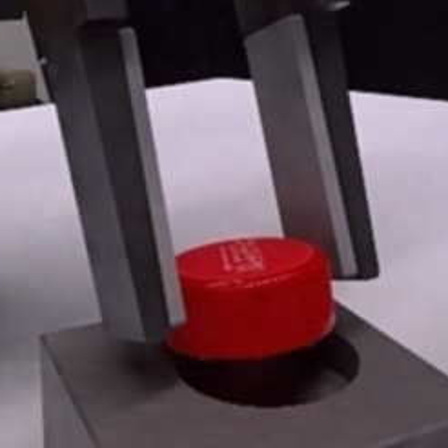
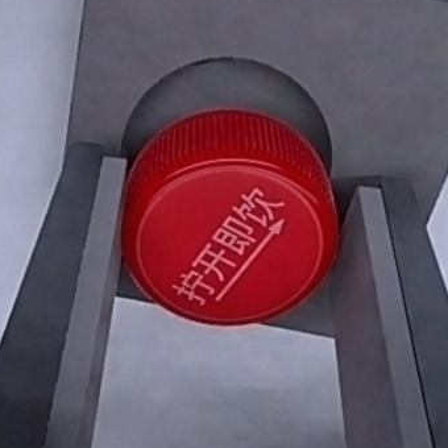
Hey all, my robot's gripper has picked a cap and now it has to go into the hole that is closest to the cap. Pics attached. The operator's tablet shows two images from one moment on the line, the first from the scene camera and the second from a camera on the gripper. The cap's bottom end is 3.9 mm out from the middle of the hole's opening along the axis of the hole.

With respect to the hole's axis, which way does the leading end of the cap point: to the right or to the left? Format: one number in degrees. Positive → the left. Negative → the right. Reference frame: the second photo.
+1
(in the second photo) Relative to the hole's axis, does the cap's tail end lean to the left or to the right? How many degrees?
Right, 1 degree
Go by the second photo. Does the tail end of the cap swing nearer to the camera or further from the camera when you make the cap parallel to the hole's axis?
Nearer
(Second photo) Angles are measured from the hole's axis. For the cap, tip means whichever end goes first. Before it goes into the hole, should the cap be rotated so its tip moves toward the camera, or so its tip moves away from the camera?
It should be rotated so its tip moves away from the camera.
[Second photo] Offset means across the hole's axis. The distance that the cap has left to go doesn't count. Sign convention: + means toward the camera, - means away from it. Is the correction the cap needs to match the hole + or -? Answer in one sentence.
The correction is +.
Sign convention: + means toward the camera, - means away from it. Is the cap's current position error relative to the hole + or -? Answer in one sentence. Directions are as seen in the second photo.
The error is -.
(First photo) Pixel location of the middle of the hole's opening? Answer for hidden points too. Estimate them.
(266, 357)
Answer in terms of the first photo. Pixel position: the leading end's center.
(249, 327)
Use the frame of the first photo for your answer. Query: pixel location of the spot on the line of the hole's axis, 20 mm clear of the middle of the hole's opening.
(265, 244)
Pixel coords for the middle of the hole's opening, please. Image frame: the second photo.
(226, 164)
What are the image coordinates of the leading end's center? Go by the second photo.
(227, 201)
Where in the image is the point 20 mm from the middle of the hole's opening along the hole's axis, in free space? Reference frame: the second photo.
(227, 223)
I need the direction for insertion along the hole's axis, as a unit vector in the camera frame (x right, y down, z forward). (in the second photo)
[0.00, -0.48, 0.88]
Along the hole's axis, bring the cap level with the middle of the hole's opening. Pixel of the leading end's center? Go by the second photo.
(227, 190)
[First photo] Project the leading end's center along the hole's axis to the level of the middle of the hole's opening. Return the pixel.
(249, 348)
